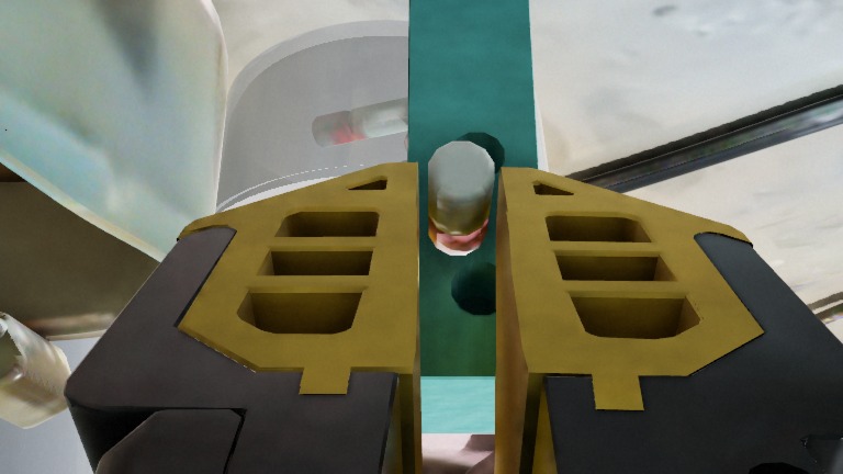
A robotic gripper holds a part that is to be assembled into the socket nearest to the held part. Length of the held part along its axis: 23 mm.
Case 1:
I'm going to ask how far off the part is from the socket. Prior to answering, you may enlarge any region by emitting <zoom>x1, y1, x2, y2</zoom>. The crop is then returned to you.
<zoom>250, 80, 570, 400</zoom>
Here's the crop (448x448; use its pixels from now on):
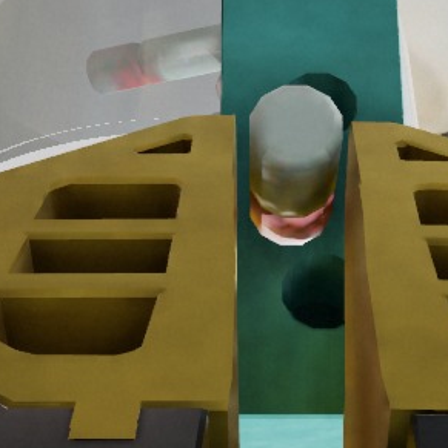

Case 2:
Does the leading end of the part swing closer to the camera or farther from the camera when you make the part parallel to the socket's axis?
Closer

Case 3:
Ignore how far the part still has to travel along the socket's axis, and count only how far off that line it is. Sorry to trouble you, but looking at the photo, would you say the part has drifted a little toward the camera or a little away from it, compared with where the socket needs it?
away

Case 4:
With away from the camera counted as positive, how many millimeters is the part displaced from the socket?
4 mm
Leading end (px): [290, 210]
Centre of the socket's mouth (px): [323, 291]
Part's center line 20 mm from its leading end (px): [295, 134]
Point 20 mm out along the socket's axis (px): [332, 207]
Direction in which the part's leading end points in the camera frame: [0.01, 0.33, 0.94]
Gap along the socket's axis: 10 mm
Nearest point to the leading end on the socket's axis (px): [327, 251]
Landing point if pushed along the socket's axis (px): [288, 252]
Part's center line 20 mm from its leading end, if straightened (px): [295, 111]
